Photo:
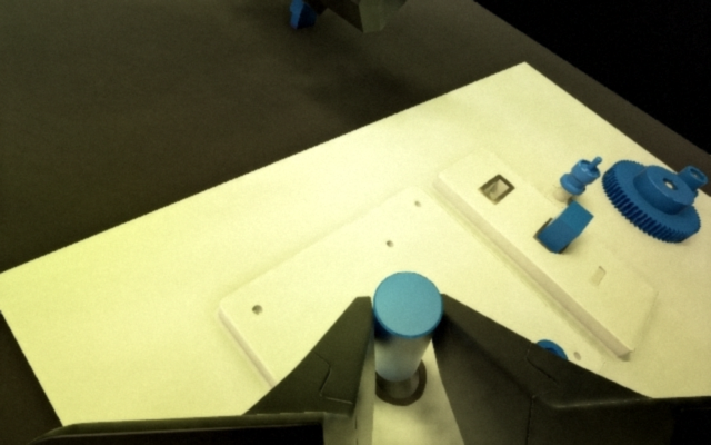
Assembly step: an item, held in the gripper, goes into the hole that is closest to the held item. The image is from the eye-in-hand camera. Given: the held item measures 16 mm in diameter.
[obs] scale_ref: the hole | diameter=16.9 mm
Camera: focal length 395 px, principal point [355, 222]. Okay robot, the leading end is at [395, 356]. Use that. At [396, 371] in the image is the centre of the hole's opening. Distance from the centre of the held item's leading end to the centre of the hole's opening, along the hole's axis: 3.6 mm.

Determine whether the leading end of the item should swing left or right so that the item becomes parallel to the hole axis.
Left

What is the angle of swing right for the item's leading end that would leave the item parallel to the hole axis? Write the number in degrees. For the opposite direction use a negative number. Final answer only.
-18

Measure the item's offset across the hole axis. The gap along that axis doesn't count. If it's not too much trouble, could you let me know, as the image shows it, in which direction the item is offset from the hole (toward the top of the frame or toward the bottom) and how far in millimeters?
Toward the top of the frame, 3.6 mm

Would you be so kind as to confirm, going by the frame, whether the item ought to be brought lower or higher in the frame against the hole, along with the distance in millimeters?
Lower, 3.6 mm

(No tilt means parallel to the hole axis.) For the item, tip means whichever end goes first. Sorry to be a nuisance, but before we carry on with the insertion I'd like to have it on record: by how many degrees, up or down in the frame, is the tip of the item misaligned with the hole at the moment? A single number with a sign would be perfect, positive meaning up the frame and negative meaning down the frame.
+6°

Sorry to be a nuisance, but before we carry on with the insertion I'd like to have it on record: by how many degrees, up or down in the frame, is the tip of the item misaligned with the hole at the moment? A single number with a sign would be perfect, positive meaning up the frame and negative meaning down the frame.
+6°

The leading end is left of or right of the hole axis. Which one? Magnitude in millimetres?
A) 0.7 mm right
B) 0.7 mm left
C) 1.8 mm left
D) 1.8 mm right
C

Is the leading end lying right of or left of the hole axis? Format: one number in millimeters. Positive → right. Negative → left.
-1.8

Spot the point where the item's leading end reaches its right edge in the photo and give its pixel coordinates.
[419, 357]

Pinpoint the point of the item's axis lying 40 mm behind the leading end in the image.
[404, 316]

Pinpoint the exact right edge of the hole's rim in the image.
[420, 373]

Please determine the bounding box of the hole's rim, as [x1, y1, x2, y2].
[372, 346, 420, 398]

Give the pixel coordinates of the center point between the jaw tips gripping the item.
[394, 313]

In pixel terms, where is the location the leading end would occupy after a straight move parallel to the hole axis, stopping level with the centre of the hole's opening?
[391, 360]
